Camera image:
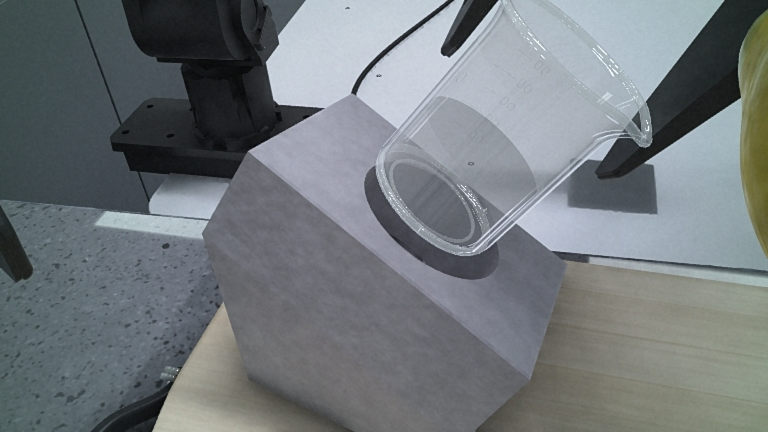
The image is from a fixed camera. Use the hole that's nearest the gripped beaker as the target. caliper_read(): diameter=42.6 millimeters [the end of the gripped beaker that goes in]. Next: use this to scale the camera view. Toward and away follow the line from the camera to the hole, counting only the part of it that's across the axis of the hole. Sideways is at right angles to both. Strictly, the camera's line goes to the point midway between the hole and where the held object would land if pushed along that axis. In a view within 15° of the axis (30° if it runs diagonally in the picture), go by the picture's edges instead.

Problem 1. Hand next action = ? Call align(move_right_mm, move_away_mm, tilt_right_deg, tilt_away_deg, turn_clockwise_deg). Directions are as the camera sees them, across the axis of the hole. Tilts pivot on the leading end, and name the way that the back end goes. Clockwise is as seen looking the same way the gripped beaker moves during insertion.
align(3.5, -0.2, -6, 0, 0)

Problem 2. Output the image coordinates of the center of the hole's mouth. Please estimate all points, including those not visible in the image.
(433, 217)

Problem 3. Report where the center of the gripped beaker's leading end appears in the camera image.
(430, 201)

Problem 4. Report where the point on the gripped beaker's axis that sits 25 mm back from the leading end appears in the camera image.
(487, 144)

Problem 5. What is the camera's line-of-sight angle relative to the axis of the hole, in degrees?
61

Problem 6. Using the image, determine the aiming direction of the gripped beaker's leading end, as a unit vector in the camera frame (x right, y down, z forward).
[-0.59, 0.62, 0.52]

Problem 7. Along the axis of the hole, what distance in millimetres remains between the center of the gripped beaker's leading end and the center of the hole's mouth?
3.4 mm

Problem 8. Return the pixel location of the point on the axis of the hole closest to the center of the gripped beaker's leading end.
(439, 209)

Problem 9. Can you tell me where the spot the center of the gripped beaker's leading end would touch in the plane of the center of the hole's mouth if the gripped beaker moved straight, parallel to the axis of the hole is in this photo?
(424, 209)
